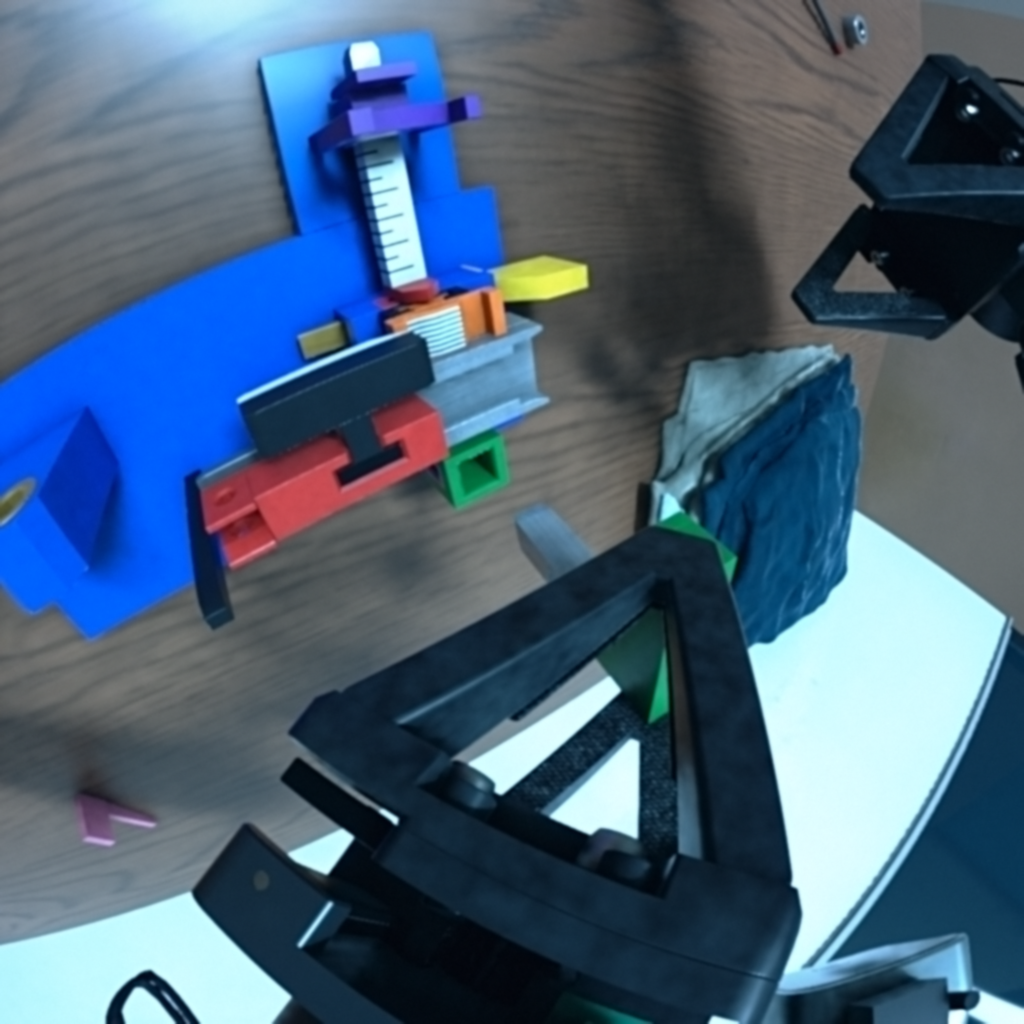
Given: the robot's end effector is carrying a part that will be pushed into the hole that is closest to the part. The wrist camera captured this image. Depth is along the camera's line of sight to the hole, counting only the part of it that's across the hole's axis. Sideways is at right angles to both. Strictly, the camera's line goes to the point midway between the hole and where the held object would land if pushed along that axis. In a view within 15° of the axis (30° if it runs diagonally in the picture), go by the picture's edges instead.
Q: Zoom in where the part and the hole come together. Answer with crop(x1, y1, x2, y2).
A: crop(420, 410, 620, 610)
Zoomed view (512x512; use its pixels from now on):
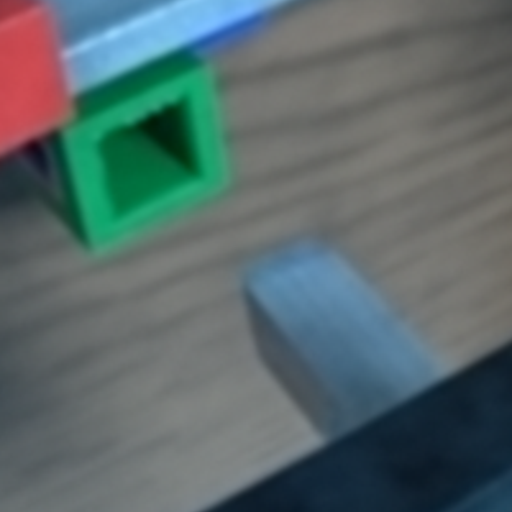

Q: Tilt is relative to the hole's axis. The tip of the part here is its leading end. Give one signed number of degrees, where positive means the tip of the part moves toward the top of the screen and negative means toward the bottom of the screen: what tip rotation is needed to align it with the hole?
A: -5

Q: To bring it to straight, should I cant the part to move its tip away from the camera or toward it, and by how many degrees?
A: Tip toward the camera, 3°

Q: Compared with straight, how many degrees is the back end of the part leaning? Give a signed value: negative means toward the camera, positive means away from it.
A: -3°

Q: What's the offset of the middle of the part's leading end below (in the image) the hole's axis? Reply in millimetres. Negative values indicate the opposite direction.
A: 1.0

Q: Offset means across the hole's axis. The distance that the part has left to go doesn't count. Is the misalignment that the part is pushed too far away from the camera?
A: Yes
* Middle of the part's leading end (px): [276, 282]
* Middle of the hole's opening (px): [150, 161]
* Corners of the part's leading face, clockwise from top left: [235, 268], [306, 237], [313, 295], [245, 327]
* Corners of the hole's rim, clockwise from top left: [94, 140], [187, 96], [201, 180], [114, 224]
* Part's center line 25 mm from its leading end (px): [366, 387]
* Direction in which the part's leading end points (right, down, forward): [-0.46, -0.55, 0.70]
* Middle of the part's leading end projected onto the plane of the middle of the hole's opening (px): [177, 194]
